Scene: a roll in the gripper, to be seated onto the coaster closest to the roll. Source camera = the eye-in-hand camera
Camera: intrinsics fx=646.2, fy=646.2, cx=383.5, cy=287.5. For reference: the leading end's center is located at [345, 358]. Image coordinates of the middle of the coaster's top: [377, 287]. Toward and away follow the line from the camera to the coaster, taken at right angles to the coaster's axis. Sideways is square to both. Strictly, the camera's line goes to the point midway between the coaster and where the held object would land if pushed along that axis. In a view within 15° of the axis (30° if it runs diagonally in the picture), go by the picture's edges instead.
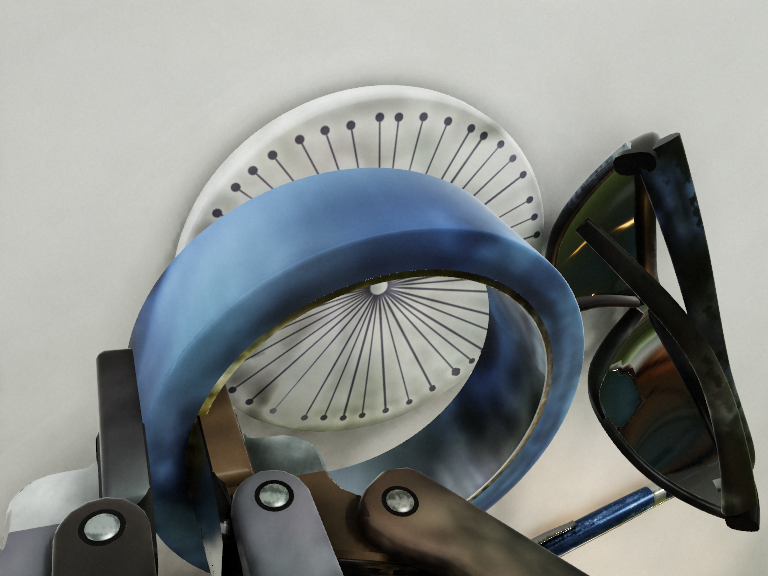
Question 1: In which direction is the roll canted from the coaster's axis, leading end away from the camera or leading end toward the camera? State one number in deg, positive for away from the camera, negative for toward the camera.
-1
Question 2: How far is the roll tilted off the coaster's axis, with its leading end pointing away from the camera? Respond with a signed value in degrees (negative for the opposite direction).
-1
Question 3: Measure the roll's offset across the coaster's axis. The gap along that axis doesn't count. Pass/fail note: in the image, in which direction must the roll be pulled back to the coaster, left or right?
Right
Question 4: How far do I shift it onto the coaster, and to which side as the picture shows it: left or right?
16 mm to the right
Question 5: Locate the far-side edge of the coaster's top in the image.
[439, 398]
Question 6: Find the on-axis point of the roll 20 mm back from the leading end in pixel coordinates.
[377, 418]
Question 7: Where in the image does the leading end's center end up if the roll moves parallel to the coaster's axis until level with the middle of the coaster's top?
[317, 304]
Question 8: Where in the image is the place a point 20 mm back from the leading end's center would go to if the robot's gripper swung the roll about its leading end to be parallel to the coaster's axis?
[376, 417]
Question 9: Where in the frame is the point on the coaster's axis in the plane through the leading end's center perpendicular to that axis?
[412, 338]
